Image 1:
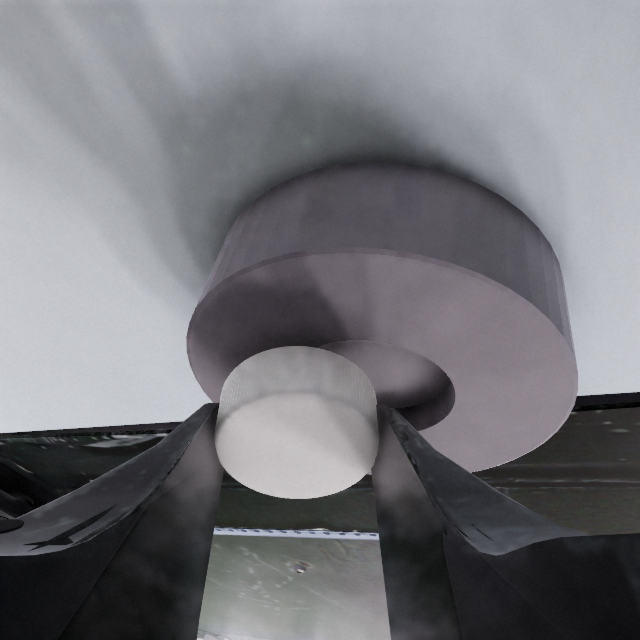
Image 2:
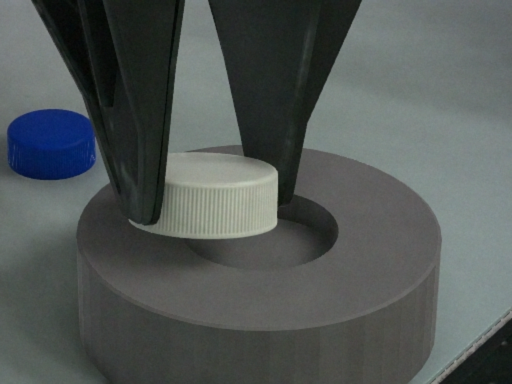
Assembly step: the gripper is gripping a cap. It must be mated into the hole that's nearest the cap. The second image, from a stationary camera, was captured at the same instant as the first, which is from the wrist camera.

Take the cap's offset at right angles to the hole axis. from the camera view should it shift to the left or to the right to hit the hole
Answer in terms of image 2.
to the right

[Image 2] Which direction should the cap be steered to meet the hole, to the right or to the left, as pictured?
It should be steered to the right.

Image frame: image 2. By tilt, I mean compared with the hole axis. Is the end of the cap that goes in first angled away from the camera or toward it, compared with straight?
toward

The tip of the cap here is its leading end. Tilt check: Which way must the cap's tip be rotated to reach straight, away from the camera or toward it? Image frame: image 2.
The tip must be rotated 16° away from the camera.

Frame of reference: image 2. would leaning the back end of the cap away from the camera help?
no

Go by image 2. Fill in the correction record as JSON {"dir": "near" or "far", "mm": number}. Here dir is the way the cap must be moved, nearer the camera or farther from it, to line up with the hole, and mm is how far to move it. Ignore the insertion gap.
{"dir": "far", "mm": 9}

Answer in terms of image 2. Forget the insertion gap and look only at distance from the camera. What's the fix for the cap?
Move it away from the camera.

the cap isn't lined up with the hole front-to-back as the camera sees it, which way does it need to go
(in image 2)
back, away from the camera
